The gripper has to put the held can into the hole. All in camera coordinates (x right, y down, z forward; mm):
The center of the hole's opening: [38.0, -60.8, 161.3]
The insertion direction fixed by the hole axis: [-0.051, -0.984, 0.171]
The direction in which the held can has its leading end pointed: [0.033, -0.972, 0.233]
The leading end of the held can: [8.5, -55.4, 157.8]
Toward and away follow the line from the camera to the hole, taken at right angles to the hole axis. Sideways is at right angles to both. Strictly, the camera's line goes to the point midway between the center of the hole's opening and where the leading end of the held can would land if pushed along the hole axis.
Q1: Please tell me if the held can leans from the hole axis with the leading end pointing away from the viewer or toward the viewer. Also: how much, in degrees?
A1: away, 4°
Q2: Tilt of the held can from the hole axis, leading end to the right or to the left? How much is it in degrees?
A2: right, 4°
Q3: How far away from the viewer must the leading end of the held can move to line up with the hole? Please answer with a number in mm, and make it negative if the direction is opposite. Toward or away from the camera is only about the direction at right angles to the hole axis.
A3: +7.9
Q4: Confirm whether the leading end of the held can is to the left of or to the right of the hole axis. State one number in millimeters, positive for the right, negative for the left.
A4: -28.8
